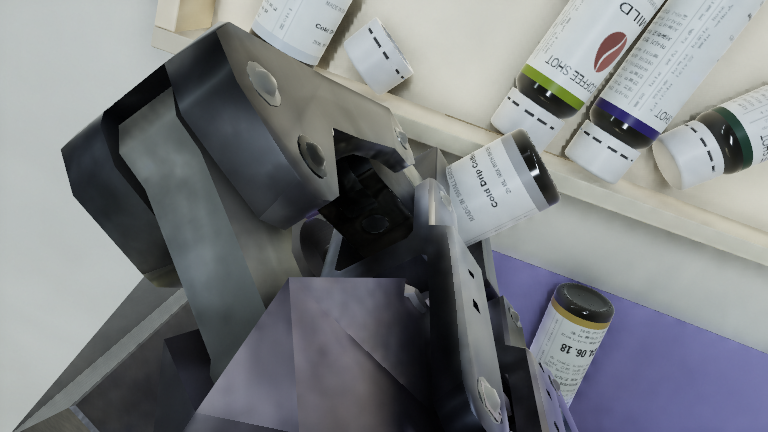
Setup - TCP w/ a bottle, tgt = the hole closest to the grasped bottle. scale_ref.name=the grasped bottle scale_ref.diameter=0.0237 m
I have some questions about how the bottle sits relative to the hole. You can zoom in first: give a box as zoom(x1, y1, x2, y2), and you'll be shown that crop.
zoom(290, 82, 640, 432)
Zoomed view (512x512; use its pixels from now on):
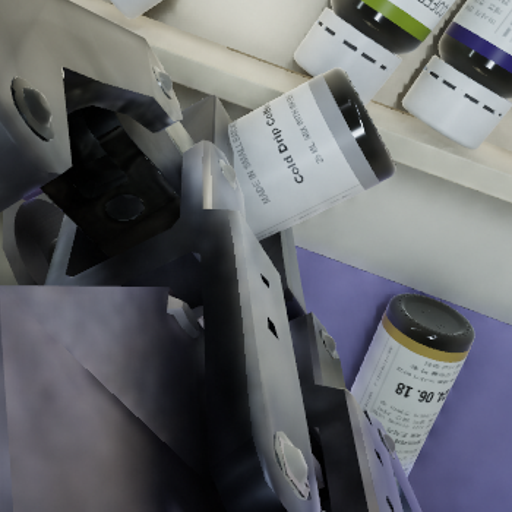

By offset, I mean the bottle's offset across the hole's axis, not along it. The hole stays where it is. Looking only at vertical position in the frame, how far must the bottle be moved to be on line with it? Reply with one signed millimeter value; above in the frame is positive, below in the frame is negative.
+6.2 mm

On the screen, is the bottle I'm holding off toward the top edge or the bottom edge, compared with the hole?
bottom

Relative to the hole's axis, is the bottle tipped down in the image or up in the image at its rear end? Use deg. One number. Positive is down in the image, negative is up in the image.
0

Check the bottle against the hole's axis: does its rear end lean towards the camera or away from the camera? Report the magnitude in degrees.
Away, 8°

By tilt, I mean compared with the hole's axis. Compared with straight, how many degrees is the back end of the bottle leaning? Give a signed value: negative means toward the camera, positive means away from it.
+8°
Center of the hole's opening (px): [54, 249]
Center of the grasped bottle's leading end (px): [70, 272]
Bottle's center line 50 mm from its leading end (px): [275, 166]
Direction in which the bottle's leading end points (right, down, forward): [-0.84, 0.45, 0.31]
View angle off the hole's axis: 56°
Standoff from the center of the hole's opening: 1.3 mm
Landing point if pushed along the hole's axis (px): [66, 274]
